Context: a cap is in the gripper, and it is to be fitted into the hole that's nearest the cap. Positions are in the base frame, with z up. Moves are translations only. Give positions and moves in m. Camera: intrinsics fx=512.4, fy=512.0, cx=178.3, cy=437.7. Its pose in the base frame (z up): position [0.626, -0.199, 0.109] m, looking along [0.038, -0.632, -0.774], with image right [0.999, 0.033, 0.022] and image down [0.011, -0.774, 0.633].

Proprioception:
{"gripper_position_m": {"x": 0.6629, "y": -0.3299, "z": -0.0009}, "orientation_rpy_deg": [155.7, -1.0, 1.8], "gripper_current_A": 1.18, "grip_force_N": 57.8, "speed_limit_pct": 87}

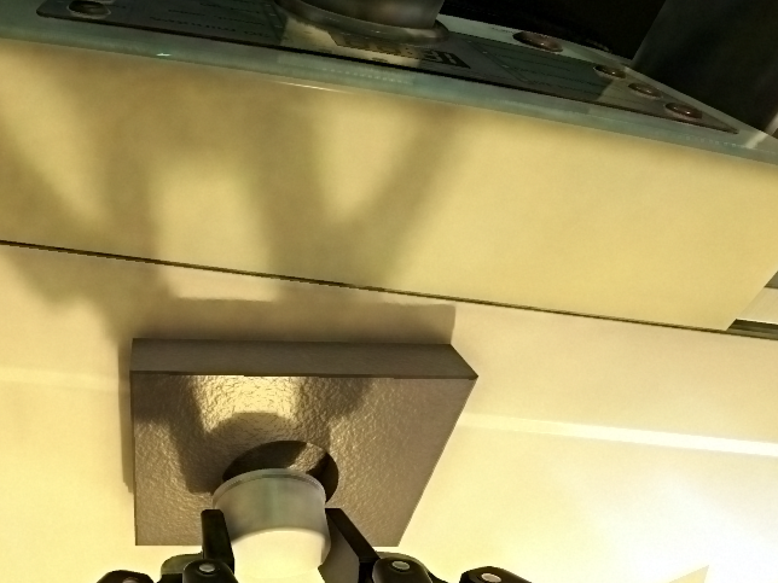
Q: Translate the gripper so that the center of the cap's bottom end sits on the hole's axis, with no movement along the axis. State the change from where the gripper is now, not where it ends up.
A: {"x": 0.0049, "y": 0.0012, "z": 0.0000}
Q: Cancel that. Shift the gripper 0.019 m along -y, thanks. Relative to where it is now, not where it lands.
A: {"x": 0.0000, "y": -0.0190, "z": 0.0000}
